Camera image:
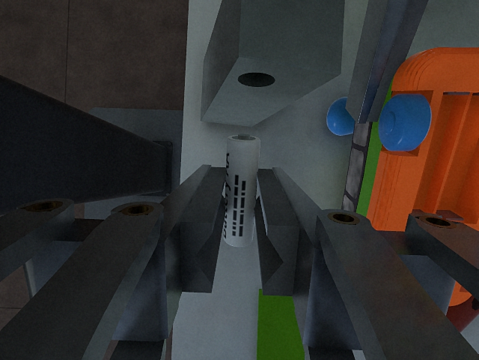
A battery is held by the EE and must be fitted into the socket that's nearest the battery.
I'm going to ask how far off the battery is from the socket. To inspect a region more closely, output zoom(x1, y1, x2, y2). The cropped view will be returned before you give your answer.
zoom(150, 0, 420, 270)
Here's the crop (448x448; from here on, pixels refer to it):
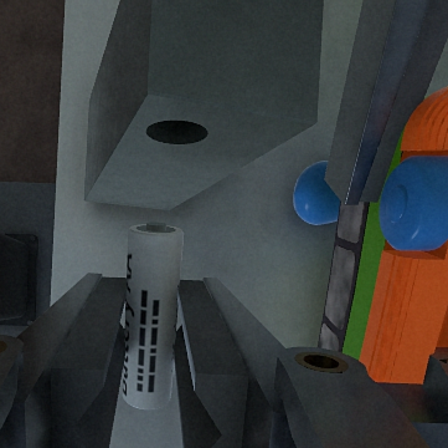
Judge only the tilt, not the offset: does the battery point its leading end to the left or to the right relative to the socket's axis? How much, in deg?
Right, 1°
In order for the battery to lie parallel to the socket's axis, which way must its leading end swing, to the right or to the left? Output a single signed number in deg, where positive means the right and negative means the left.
-1
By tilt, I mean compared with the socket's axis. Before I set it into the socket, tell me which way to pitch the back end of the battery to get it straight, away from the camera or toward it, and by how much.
Toward the camera by 20°
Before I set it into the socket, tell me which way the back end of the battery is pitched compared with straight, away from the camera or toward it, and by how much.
Away from the camera by 20°
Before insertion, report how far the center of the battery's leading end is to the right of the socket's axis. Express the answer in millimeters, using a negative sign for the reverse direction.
-3.8
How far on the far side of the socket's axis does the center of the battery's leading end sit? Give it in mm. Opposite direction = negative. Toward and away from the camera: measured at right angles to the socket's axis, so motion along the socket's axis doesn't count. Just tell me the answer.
3.0
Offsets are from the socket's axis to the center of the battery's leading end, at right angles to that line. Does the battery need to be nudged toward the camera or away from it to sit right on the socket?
Toward it
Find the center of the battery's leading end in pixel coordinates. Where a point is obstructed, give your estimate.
(156, 223)
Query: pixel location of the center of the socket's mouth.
(176, 133)
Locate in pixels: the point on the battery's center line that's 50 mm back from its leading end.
(146, 396)
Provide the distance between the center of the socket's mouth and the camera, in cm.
11.2 cm
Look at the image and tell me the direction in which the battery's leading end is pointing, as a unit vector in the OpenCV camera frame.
[0.05, -0.94, -0.34]
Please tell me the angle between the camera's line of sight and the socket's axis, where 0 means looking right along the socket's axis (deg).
69°
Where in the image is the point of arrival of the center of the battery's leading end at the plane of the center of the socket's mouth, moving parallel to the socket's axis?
(161, 137)
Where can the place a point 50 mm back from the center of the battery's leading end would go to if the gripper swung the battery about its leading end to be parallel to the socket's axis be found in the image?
(145, 423)
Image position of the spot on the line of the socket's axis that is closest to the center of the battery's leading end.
(171, 222)
